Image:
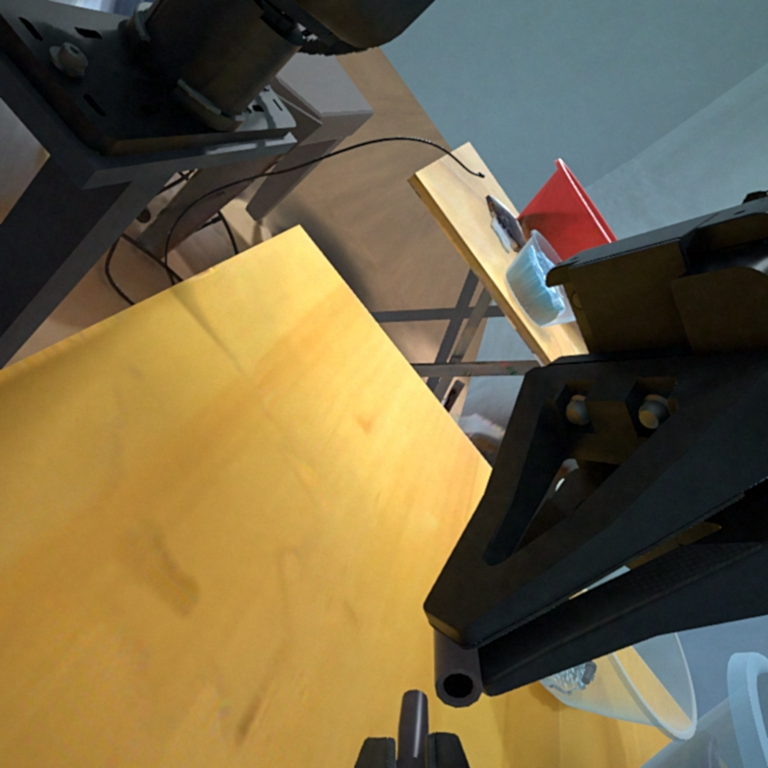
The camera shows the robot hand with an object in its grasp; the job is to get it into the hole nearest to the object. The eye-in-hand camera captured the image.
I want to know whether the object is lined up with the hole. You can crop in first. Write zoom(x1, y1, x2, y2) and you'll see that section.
zoom(340, 568, 540, 768)
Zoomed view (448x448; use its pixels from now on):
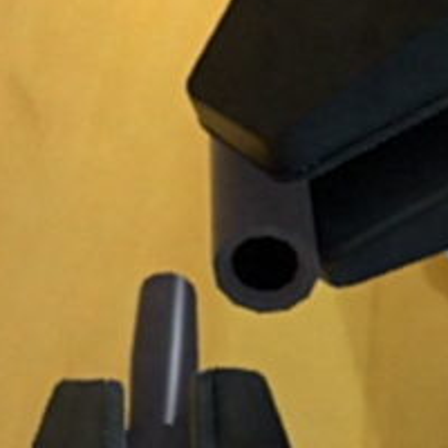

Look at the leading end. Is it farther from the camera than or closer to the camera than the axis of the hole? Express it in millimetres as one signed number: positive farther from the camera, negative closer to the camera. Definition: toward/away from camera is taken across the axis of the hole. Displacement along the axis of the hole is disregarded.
-0.2

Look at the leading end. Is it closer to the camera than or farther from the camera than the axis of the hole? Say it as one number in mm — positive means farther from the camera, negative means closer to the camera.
-0.2

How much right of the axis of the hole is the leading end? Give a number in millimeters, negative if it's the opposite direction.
-7.7

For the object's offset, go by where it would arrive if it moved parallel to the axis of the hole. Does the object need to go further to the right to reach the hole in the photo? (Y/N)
Y

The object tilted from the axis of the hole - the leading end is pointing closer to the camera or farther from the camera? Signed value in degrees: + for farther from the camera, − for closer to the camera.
-9

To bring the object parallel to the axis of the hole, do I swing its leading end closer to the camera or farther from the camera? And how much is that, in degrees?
9° farther
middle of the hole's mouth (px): (265, 269)
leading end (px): (167, 292)
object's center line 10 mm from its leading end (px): (161, 418)
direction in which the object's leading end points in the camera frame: [0.09, -0.38, 0.92]
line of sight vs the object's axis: 51°
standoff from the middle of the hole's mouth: 3.2 mm
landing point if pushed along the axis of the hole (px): (169, 262)
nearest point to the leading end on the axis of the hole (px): (267, 300)
